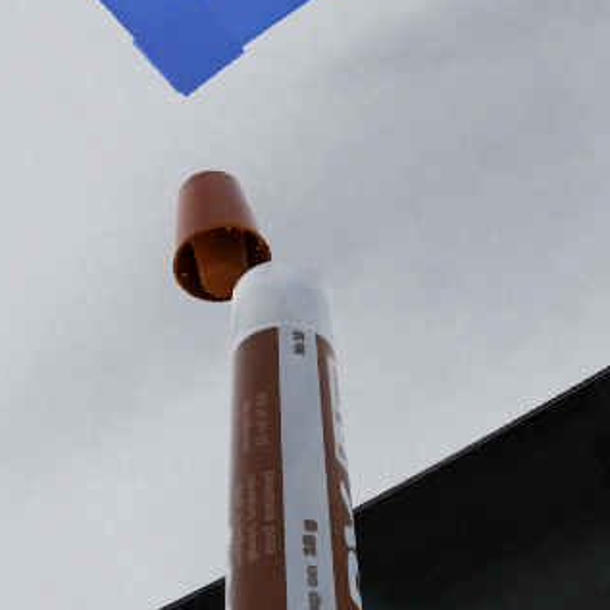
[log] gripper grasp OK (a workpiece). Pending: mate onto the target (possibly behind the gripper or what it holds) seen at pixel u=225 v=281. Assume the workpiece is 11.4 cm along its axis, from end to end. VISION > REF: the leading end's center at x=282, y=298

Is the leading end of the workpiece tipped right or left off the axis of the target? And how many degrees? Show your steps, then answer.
Leading end at x=282, y=298
50 mm back along its center line: x=290, y=531
If it were straight, that would be at x=342, y=531
The difference has a component of 51.1 px left
At about 7.2 px/mm, that's 51.1 / 7.2 = 7.1 mm
Its back end leans asin(7.1 / 50) = 8° that way, so its leading end points right
Final answer: right, 8 deg
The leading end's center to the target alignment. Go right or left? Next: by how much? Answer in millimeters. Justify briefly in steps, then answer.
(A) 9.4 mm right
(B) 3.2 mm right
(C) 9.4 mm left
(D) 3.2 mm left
Leading end at x=282, y=298, target at x=225, y=281
Gap along the axis ≈ 9.2 mm
Pushed straight on, it lands at x=273, y=266
Its miss has a component of 50.3 px right
Scale that way ≈ 5.34 px/mm
Offset = 50.3 / 5.34 = 9.4 mm
Final answer: C
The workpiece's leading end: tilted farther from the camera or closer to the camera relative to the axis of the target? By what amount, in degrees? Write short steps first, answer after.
If it were straight, the workpiece would be seen about 42° from end-on
It's seen about 40° from end-on
Its back end leans 42 - 40 = 2° closer to the camera, so its leading end points farther from the camera
Final answer: farther, 2 deg
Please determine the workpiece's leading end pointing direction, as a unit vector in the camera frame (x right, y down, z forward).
[-0.05, -0.71, 0.70]
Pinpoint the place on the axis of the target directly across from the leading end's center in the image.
x=231, y=314
